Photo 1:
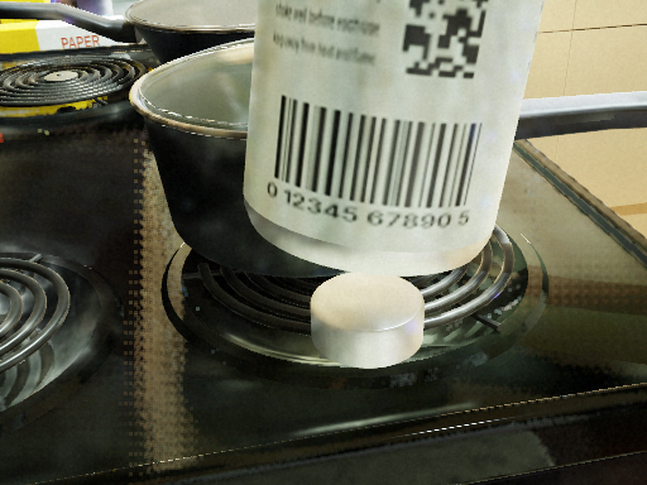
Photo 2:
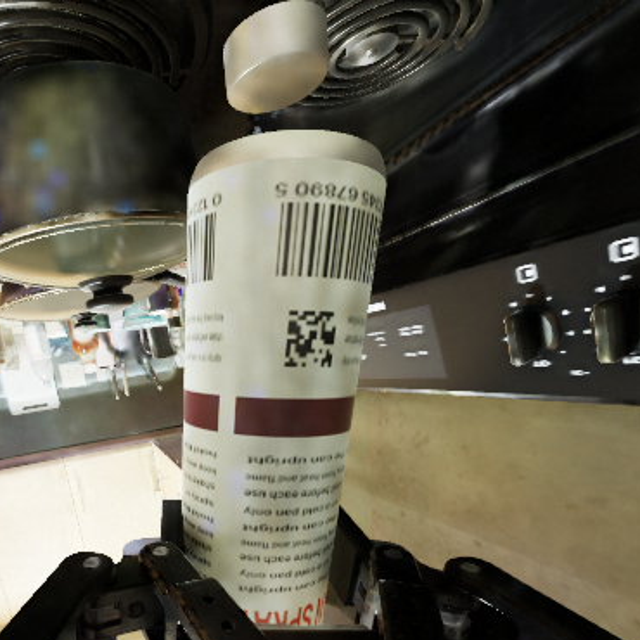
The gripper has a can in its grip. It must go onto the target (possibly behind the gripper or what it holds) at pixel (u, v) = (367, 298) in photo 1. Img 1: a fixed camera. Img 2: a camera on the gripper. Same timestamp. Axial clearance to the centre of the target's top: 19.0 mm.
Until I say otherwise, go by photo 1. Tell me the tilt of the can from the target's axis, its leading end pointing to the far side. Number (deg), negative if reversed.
-6
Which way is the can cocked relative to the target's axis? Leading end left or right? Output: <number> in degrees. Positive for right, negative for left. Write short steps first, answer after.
Leading end at [365, 225]
30 mm back along its center line: [385, 86]
If it were straight, that would be at [364, 89]
The difference has a component of 21.3 px right
At about 5.1 px/mm, that's 21.3 / 5.1 = 4.2 mm
Its rear end leans asin(4.2 / 30) = 8° that way, so its leading end points left
So: -8
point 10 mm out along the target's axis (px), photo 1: [367, 261]
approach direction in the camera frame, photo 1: [0.03, 0.87, 0.48]
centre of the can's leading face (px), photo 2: [285, 170]
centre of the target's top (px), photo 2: [276, 87]
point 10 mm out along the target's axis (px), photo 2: [280, 132]
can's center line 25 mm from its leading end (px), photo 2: [276, 271]
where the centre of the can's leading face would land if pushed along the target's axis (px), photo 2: [279, 86]
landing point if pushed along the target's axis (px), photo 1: [365, 299]
